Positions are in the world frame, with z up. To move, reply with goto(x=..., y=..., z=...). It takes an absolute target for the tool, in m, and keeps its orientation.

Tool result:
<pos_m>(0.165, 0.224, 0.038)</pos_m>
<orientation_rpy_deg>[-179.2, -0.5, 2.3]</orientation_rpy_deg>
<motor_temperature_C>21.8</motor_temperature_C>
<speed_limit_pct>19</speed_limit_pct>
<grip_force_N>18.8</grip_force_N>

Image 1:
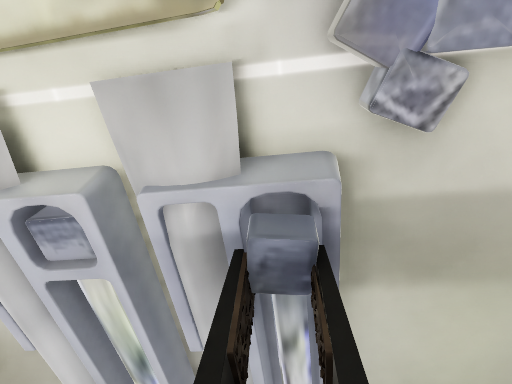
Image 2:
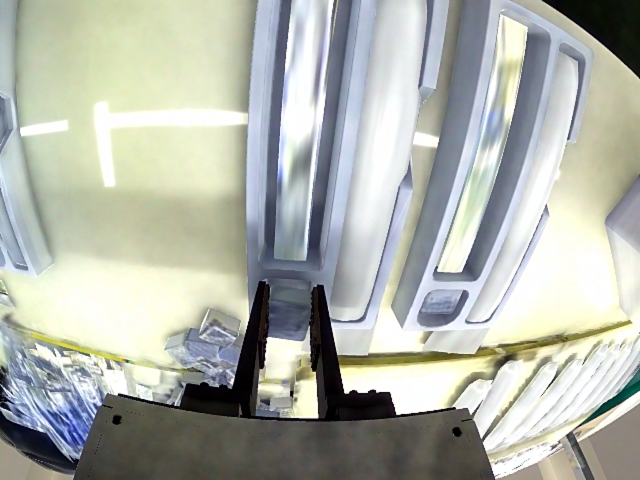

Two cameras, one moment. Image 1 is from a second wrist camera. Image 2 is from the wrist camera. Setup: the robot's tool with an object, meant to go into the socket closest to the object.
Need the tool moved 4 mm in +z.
goto(x=0.165, y=0.224, z=0.042)

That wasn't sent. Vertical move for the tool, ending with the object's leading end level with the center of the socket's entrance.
goto(x=0.165, y=0.224, z=0.033)
